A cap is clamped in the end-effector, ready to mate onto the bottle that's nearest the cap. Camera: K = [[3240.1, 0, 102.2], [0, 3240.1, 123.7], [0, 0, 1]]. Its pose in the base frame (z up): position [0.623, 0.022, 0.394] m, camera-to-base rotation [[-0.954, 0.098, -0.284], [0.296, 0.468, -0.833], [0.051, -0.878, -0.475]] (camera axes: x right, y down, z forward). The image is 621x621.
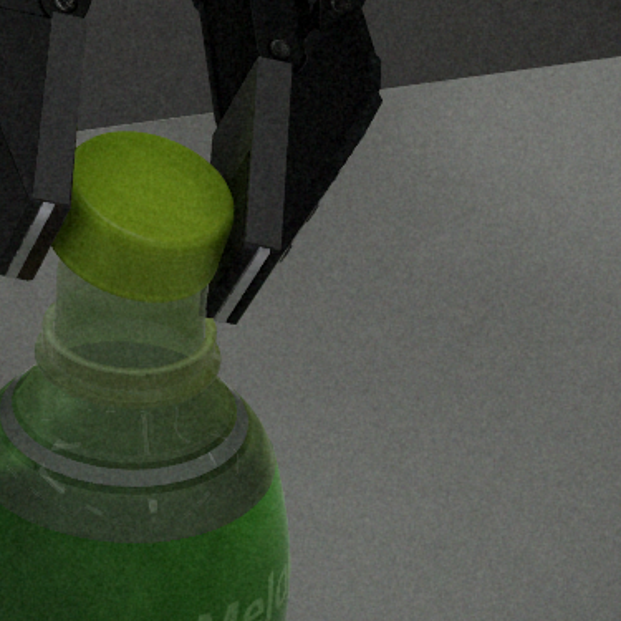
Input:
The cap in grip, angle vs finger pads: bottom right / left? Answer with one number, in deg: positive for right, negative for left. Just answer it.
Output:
0
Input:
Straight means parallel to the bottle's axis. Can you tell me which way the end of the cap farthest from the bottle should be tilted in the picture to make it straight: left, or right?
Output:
Left
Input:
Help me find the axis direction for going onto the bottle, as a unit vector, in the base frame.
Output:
[0.00, 0.00, -1.00]
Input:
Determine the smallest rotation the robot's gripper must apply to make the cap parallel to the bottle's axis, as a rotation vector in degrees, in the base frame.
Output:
[13, 9, 0]
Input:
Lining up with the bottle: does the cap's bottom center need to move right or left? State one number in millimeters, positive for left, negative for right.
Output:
-0.5
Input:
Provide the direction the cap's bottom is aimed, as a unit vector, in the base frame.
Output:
[0.15, -0.23, -0.96]
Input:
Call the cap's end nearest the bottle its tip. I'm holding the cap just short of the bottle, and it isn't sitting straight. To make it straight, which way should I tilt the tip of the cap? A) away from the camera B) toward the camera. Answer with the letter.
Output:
B
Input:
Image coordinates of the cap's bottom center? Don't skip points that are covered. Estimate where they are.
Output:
(131, 240)
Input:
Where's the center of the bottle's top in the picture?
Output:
(132, 273)
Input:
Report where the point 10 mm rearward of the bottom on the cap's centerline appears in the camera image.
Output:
(148, 195)
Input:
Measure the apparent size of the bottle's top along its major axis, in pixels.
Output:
153
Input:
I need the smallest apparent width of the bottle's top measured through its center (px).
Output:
79
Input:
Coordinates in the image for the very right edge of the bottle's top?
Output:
(209, 278)
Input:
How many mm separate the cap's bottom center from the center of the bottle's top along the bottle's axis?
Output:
6.5 mm
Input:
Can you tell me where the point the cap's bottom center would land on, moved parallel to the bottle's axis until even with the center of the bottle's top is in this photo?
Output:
(129, 273)
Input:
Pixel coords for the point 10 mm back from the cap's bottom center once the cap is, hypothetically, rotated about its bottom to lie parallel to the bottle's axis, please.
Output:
(135, 188)
